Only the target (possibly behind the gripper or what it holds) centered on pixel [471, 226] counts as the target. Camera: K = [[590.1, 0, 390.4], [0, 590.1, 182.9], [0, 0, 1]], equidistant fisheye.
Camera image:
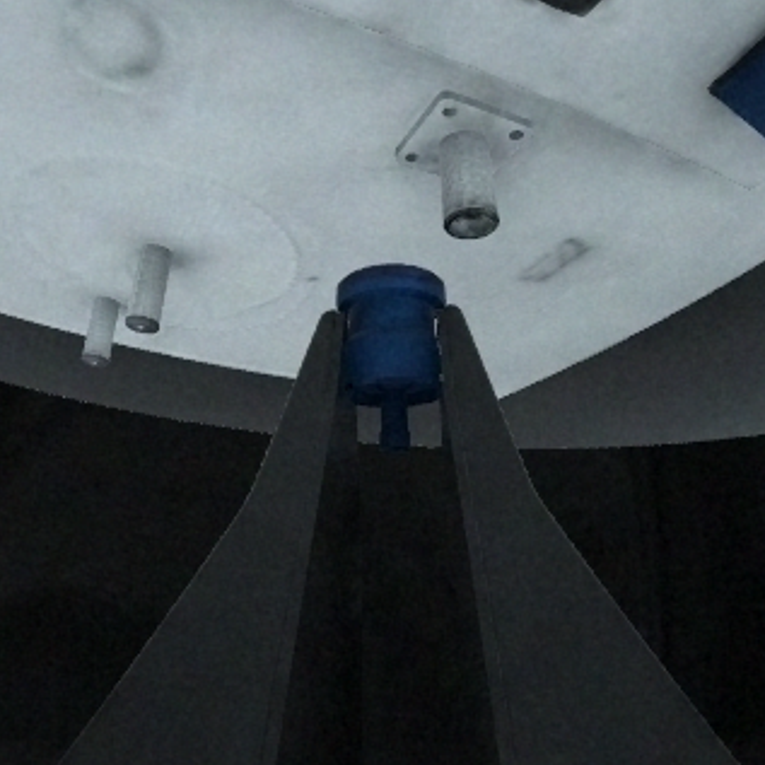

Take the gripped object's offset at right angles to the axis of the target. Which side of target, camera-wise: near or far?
Near.

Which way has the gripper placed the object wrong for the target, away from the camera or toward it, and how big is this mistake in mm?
Toward the camera, 3.6 mm.

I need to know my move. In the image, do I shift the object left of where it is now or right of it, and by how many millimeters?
Right of it, 11.7 mm

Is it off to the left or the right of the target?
left

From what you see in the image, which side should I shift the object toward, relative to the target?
The right
